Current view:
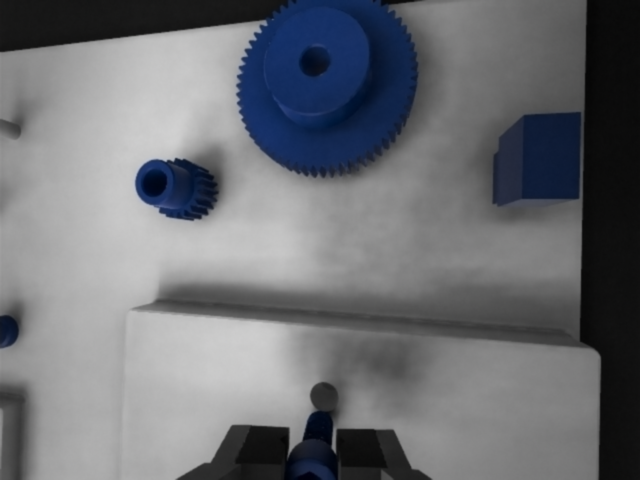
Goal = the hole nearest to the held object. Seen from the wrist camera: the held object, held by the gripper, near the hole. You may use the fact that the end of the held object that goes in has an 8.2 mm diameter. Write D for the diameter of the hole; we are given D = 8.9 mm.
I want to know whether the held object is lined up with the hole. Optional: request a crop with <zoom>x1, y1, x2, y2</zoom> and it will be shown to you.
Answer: <zoom>200, 300, 380, 480</zoom>
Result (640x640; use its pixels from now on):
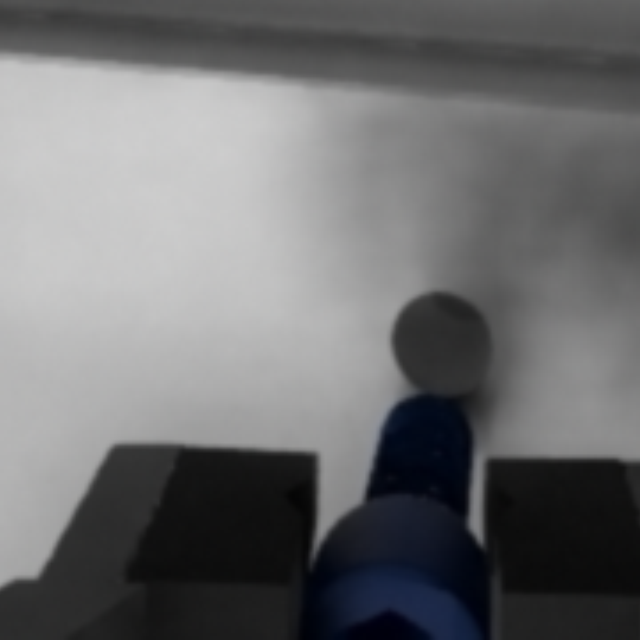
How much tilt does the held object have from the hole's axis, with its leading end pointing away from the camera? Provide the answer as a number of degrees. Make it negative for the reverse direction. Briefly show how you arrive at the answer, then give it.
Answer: Leading end at (427, 439)
20 mm back along its center line: (402, 589)
If it were straight, that would be at (371, 608)
The difference has a component of 29.6 px nearer to the camera
At about 13.96 px/mm, that's 29.6 / 13.96 = 2.1 mm
Its tail end leans asin(2.1 / 20) = 6° that way, so its leading end points further from the camera
Answer: +6
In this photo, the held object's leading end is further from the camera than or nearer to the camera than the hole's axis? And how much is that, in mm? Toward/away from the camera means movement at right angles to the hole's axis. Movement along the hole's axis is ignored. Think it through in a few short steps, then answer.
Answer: Leading end at (427, 439), hole at (442, 344)
Gap along the axis ≈ 1.4 mm
Pushed straight in, it lands at (430, 430)
Its miss has a component of 83.6 px further from the camera
Scale that way ≈ 10.94 px/mm
Offset = 83.6 / 10.94 = 7.6 mm
Answer: further, 7.6 mm
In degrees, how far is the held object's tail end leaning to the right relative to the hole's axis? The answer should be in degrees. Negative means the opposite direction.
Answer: +5
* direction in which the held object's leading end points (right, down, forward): [0.08, 0.09, 0.99]
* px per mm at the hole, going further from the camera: 11.0
